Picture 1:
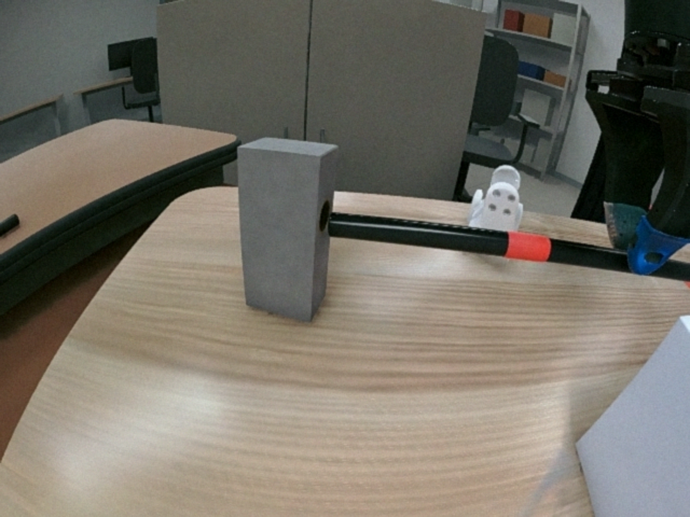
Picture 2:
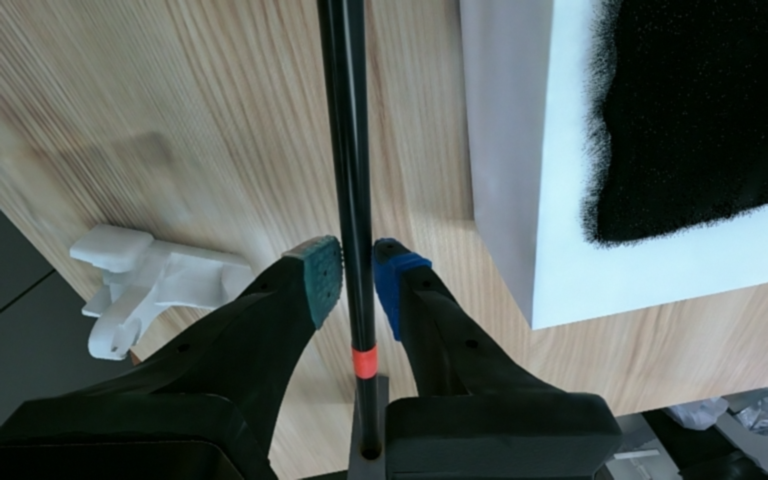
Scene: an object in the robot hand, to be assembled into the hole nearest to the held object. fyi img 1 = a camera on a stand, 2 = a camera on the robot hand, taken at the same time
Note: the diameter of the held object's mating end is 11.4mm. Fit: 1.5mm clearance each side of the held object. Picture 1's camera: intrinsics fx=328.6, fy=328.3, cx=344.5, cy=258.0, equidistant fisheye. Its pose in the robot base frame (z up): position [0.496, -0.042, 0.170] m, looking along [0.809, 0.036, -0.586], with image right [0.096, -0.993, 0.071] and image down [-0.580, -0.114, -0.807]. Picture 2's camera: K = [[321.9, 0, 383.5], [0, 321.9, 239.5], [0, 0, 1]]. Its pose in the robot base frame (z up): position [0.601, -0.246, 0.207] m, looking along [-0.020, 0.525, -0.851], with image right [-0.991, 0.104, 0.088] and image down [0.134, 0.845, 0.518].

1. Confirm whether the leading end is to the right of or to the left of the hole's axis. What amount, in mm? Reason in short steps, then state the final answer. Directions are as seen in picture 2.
Leading end at (370, 439), hole at (370, 447)
Gap along the axis ≈ 2.4 mm
Pushed straight in, it lands at (370, 441)
Its miss has a component of 0.9 px left
Scale that way ≈ 1.54 px/mm
Offset = 0.9 / 1.54 = 0.6 mm
Answer: left, 0.6 mm
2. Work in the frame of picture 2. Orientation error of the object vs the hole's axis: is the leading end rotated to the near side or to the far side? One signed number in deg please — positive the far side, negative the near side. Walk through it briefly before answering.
If it were straight, the object would be seen about 27° from end-on
It's seen about 23° from end-on
Its rear end leans 27 - 23 = 4° to the near side, so its leading end points to the far side
Answer: 4
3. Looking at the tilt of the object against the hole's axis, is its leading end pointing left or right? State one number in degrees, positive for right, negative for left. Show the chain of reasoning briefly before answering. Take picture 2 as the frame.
Leading end at (370, 439)
50 mm back along its center line: (367, 398)
If it were straight, that would be at (374, 392)
The difference has a component of 5.8 px left
At about 1.77 px/mm, that's 5.8 / 1.77 = 3.3 mm
Its rear end leans asin(3.3 / 50) = 4° that way, so its leading end points right
Answer: 4
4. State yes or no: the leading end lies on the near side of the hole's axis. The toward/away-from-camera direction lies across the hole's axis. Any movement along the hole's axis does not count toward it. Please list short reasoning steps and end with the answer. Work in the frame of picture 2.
Picture 2: leading end at (370, 439), hole at (370, 447)
Picture 1: leading end at (329, 224), hole at (324, 216)
Let g be the gap along the axis, d the offset away from picture 2's camera, and s the offset to the right in picture 2
s ≈ -0.6 mm
In picture 2 it looks 4.5 mm out along the axis: 0.44 g + 0.9 d = 4.5
In picture 1 it looks 2.9 mm out along the axis: 0.97 g + 0.1 d - 0.24 s = 2.9
Solving: g = 2.4 mm, d = 3.8 mm
Answer: no
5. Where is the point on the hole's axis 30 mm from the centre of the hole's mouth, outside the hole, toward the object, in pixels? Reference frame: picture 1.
(391, 229)
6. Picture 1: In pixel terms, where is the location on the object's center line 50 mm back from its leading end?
(441, 236)
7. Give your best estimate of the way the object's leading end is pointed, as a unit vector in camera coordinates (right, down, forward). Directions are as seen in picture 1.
[-0.98, -0.11, 0.15]
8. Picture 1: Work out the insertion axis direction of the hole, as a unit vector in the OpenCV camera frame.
[-0.96, -0.21, 0.17]
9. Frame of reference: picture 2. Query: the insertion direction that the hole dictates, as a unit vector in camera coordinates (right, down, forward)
[-0.06, 0.86, 0.51]
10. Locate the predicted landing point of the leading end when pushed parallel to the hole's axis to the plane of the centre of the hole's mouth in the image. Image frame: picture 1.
(324, 223)
